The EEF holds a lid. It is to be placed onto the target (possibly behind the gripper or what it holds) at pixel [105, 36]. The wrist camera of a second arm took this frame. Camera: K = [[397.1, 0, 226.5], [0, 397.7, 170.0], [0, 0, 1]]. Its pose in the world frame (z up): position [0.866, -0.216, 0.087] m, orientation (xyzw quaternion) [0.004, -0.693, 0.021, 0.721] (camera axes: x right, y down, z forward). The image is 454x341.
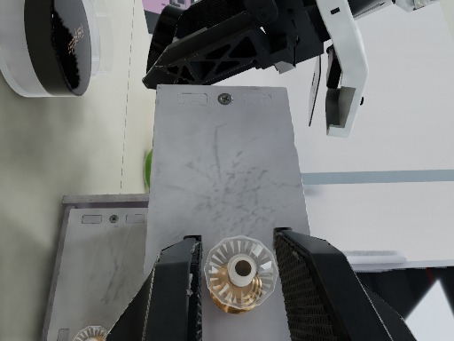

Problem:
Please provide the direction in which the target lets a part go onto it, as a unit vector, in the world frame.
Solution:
[0.00, 0.00, -1.00]
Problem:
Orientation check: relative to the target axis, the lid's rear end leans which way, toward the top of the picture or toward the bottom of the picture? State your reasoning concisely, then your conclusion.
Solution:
Leading end at (159, 47)
10 mm back along its center line: (174, 51)
If it were straight, that would be at (175, 47)
The difference has a component of 4.7 px toward the bottom of the picture
At about 1.66 px/mm, that's 4.7 / 1.66 = 2.8 mm
Its rear end leans asin(2.8 / 10) = 16° that way, so its leading end points toward the top of the picture
Answer: Down
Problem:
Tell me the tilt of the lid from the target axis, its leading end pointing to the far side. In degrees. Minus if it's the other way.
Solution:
6
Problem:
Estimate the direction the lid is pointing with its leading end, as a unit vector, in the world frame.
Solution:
[0.00, -0.30, -0.95]
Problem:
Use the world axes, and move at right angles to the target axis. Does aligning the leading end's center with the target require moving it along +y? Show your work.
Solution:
Move toward the bottom of the picture ≈ -7.1 mm, along [-0.34, 0.94, 0.00]
Move to the far side ≈ -1.1 mm, along [-0.94, -0.34, 0.00]
y: -7.1 × 0.94 + -1.1 × -0.34 = -6.3 mm
Answer: No
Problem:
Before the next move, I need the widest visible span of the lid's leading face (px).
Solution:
86 px
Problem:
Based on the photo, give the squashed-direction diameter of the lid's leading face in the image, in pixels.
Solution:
18 px
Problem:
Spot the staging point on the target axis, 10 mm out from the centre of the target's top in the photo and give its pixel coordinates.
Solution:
(121, 35)
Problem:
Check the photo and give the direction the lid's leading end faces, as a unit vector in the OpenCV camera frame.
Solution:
[-0.96, -0.28, -0.03]
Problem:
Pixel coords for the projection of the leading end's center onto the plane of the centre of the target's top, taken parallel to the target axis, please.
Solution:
(106, 47)
